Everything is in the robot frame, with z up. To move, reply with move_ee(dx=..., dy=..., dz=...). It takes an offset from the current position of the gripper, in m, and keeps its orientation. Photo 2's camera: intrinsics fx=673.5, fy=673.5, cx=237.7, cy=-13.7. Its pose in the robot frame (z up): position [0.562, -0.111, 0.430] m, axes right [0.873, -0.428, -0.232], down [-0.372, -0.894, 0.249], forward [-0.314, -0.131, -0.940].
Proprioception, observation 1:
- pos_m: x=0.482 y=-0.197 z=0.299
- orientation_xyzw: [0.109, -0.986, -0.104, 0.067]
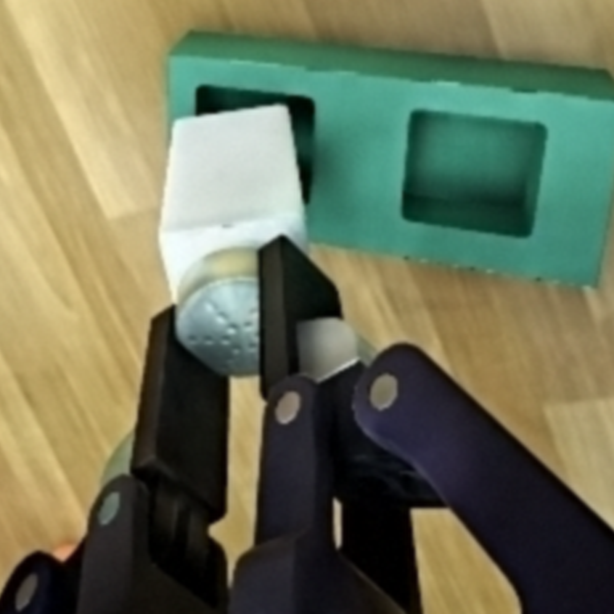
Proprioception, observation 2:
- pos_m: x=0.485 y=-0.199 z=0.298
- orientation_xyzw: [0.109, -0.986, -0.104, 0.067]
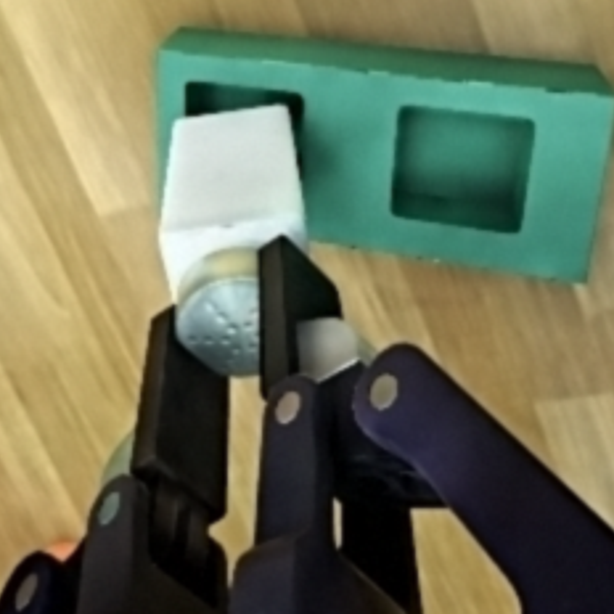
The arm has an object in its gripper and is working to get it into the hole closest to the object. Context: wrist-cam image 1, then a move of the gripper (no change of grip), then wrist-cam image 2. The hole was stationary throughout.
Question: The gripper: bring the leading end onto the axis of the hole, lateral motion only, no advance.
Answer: move_ee(dx=0.001, dy=0.002, dz=0.000)

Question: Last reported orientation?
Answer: [0.109, -0.986, -0.104, 0.067]

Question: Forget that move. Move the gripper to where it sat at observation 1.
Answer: move_ee(dx=-0.003, dy=0.002, dz=0.001)
